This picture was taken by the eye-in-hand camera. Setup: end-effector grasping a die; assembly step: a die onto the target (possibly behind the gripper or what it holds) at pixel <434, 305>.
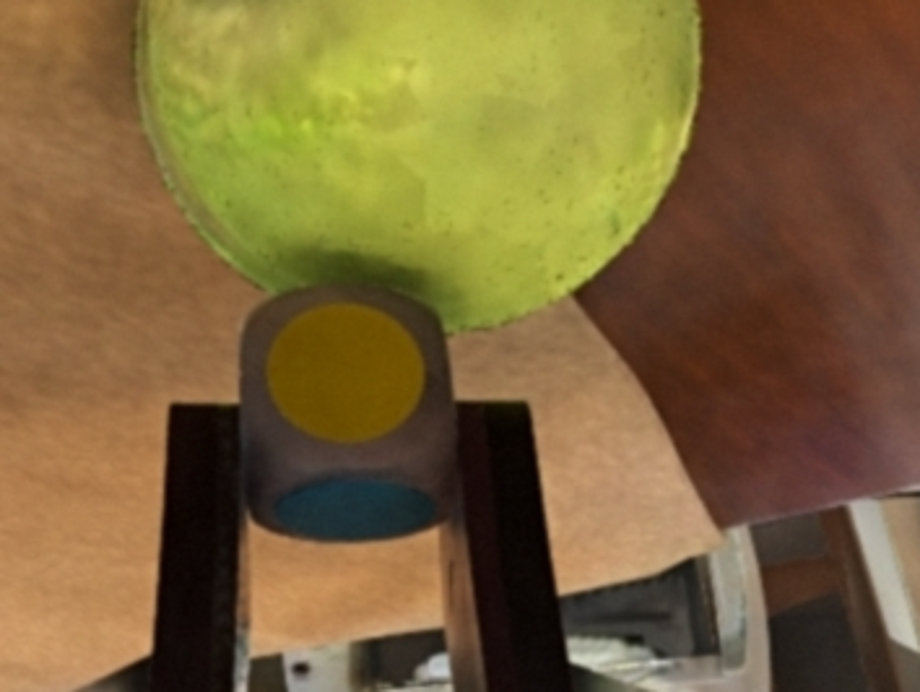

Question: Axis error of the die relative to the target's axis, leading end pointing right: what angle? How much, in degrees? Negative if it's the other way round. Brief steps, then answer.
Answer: Leading end at [340, 326]
10 mm back along its center line: [344, 418]
If it were straight, that would be at [344, 420]
The difference has a component of 0.3 px left
At about 10.22 px/mm, that's 0.3 / 10.22 = 0.0 mm
Its back end leans asin(0.0 / 10) = 0° that way
Answer: 0
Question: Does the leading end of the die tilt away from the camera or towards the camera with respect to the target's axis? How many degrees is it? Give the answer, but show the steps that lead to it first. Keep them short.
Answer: If it were straight, the die would be seen about 64° from end-on
It's seen about 61° from end-on
Its back end leans 64 - 61 = 3° towards the camera, so its leading end points away from the camera
Answer: 3 deg away
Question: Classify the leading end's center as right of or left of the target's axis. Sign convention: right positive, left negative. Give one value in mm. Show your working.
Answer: Leading end at [340, 326], target at [434, 305]
Gap along the axis ≈ 2.7 mm
Pushed straight on, it lands at [339, 302]
Its miss has a component of 94.9 px left
Scale that way ≈ 9.66 px/mm
Offset = 94.9 / 9.66 = 9.8 mm
Answer: -9.8
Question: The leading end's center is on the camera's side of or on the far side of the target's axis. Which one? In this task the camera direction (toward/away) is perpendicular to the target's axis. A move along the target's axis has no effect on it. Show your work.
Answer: Leading end at [340, 326], target at [434, 305]
Gap along the axis ≈ 2.7 mm
Pushed straight on, it lands at [339, 302]
Its miss has a component of 8.7 px towards the camera
Scale that way ≈ 4.35 px/mm
Offset = 8.7 / 4.35 = 2.0 mm
Answer: camera's side
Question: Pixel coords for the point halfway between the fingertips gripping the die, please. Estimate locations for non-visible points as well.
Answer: [347, 448]
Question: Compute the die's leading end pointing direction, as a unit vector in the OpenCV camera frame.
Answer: [-0.02, -0.77, 0.63]
